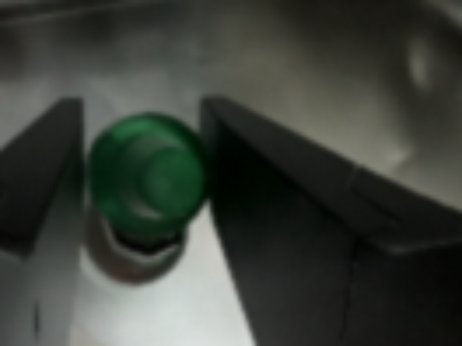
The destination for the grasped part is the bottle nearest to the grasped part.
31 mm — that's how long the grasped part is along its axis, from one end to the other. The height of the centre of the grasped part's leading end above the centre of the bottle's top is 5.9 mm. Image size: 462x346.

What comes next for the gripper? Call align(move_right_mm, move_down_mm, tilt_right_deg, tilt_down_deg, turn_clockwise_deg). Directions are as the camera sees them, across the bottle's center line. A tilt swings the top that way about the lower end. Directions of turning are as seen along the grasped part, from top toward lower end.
align(1.3, 5.9, 0, -15, 0)

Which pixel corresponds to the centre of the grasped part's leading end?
(140, 170)

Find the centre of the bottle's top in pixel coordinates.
(146, 210)

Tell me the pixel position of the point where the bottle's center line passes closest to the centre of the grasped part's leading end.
(149, 204)

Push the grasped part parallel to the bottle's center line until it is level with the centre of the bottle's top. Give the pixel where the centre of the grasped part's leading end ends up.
(138, 178)

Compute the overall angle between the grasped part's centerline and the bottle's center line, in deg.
15.0 deg
